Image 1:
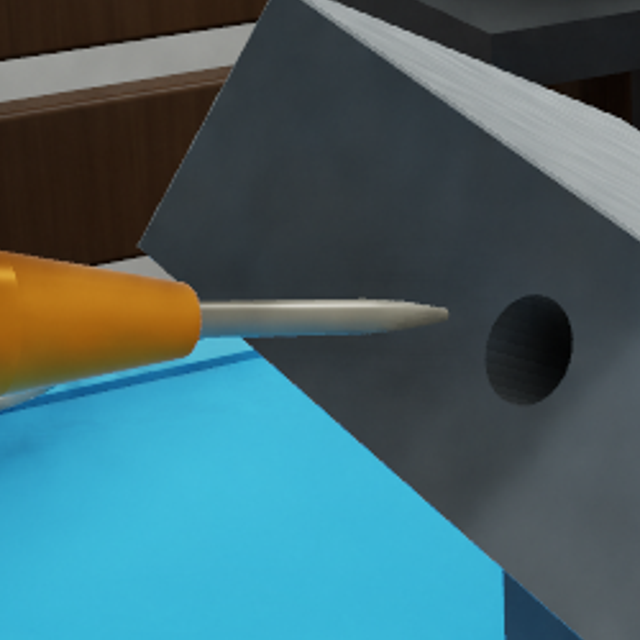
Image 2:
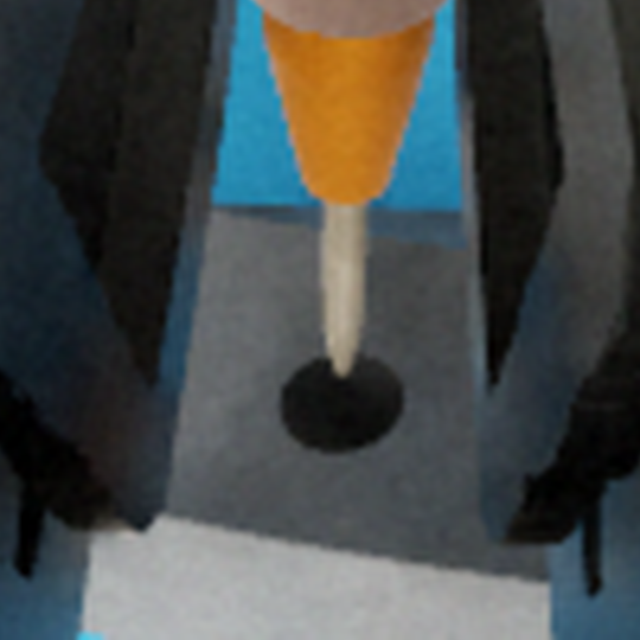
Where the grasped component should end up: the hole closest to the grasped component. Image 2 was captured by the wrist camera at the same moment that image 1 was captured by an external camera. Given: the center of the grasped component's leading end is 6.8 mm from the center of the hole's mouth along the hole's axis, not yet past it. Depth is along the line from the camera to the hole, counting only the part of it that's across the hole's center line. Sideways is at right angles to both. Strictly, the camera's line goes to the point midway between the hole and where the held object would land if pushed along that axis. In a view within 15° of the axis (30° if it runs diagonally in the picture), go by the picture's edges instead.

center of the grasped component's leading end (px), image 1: [445, 314]
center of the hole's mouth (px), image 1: [528, 350]
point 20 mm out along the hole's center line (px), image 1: [313, 289]
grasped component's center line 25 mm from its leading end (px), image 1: [75, 322]
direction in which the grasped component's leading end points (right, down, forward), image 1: [0.79, 0.02, 0.61]
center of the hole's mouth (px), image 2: [341, 402]
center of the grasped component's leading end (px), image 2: [342, 370]
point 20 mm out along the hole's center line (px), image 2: [255, 274]
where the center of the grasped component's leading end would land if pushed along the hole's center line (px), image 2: [368, 409]
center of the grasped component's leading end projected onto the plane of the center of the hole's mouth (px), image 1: [513, 334]

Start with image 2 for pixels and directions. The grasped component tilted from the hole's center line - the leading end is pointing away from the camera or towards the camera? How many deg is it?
towards, 7°

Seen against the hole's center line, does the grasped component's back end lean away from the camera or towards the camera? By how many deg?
away, 7°

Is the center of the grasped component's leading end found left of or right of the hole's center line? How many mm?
right, 1.1 mm

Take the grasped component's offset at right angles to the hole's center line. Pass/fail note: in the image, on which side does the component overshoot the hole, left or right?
Right

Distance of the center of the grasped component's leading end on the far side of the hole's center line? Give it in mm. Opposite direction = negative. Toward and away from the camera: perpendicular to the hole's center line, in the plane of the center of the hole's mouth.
-1.3

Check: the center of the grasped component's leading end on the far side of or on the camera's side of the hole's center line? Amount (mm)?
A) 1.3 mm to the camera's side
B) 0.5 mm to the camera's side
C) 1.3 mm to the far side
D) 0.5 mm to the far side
A

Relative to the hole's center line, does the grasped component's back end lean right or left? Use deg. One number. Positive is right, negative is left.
18
